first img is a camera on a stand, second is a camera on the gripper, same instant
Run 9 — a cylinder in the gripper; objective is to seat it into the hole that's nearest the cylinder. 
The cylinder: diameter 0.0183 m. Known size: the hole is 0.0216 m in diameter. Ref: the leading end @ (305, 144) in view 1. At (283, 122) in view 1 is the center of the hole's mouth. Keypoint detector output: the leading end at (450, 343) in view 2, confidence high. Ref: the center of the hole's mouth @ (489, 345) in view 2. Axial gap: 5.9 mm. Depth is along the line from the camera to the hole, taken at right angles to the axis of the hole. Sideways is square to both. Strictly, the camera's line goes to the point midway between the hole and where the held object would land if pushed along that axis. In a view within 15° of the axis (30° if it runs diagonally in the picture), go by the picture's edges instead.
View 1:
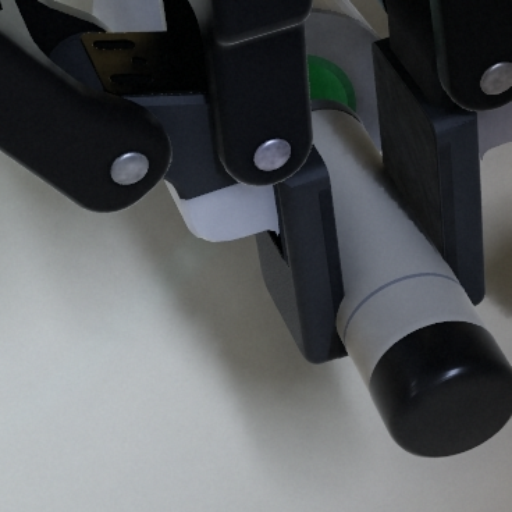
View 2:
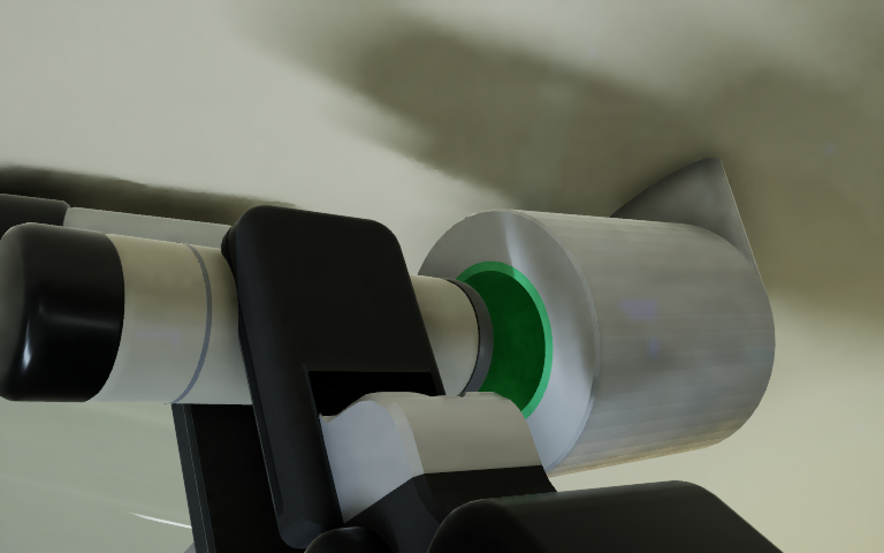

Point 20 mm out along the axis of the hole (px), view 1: (329, 189)
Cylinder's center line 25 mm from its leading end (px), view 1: (362, 246)
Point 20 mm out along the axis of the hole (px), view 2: (379, 351)
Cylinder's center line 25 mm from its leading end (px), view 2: (299, 332)
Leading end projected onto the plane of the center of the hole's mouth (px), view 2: (480, 342)
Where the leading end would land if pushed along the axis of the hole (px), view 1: (292, 125)
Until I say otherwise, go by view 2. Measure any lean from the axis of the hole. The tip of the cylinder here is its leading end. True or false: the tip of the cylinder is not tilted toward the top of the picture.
True
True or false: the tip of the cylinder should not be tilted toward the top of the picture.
False
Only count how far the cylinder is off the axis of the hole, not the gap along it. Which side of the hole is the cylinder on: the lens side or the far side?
the far side
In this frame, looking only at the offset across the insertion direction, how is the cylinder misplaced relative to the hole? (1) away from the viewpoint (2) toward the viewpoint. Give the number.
1
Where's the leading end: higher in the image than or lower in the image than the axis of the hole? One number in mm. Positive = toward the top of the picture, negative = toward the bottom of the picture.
0.5
